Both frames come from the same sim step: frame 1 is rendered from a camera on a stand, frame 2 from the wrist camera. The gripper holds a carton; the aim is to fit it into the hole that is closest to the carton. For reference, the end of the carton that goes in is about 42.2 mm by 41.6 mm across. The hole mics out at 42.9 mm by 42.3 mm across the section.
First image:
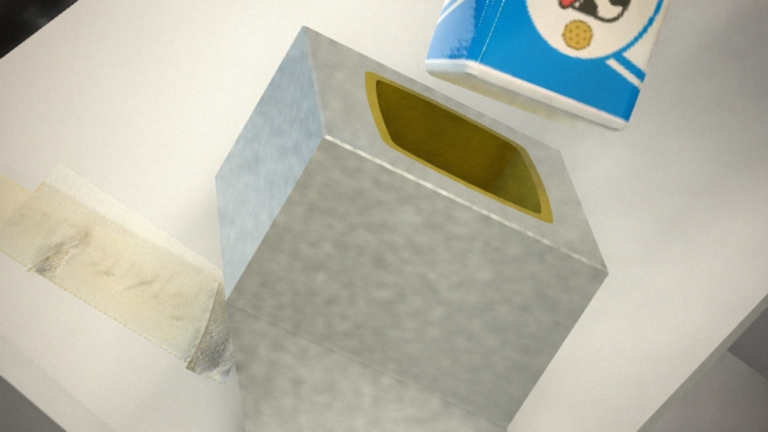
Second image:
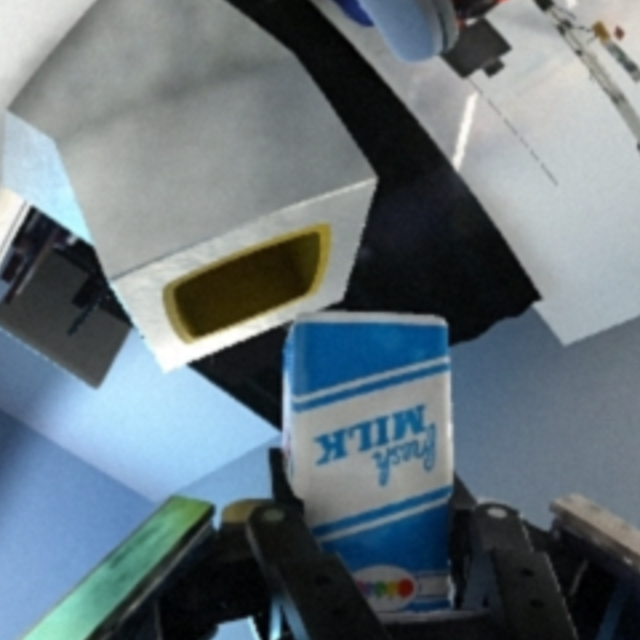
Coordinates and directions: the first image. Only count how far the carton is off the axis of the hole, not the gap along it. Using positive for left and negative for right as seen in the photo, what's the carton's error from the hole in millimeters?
-7 mm
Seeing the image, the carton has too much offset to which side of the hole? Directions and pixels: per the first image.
The right
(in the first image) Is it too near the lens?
Yes
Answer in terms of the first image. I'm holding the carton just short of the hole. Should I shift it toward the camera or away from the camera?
I should shift it away from the camera.
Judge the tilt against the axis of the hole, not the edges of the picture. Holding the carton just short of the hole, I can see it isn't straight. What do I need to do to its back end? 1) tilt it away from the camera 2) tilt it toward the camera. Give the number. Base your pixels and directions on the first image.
2
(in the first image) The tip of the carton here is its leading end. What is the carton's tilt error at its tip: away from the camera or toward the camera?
The tip is off by 20.1° toward the camera.
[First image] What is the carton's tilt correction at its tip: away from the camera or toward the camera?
The tip needs 20.1° away from the camera.
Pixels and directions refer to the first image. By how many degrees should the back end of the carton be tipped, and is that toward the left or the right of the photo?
12.4°, toward the right.
